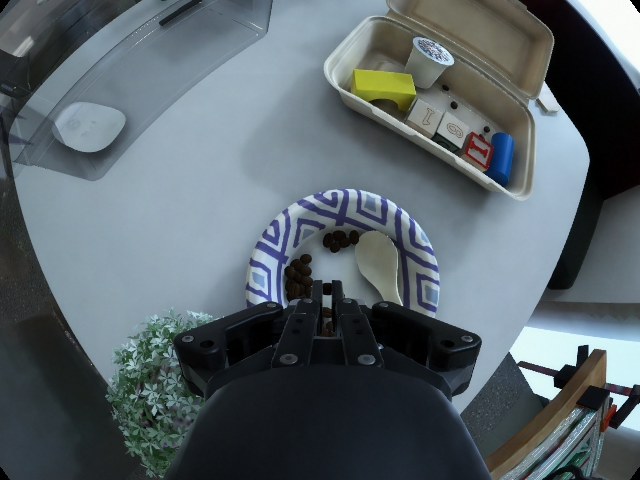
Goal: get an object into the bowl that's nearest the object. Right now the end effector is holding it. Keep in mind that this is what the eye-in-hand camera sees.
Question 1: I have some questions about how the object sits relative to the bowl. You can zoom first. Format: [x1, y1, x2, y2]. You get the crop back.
[160, 90, 550, 480]
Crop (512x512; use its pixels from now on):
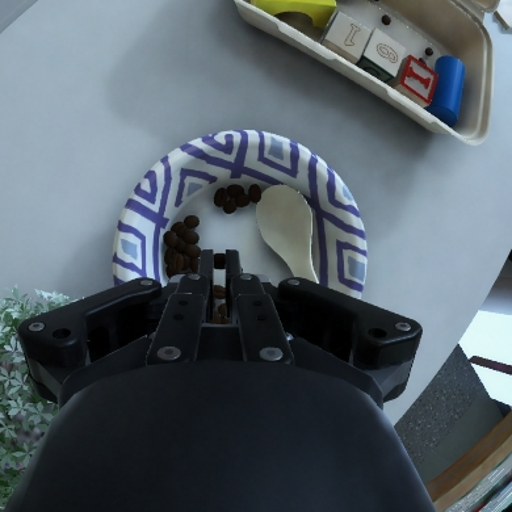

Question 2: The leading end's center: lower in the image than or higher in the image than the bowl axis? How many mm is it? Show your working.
Leading end at (219, 260), bowl at (250, 260)
Gap along the axis ≈ 7.2 mm
Pushed straight in, it lands at (218, 259)
Its miss has a component of 0.9 px toward the top of the picture
Scale that way ≈ 1.82 px/mm
Offset = 0.9 / 1.82 = 0.5 mm
So: Higher, 0.5 mm

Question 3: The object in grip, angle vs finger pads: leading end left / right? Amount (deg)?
Unclear from this view: probably between 13° left and 19° right. A closer look or another angle would help.
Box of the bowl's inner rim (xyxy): [129, 144, 355, 373]
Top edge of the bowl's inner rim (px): (248, 143)
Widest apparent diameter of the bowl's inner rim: 230 px
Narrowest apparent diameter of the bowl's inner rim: 226 px
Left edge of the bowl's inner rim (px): (128, 259)
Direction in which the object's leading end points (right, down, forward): [-0.05, -0.14, 0.99]
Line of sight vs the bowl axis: 12°
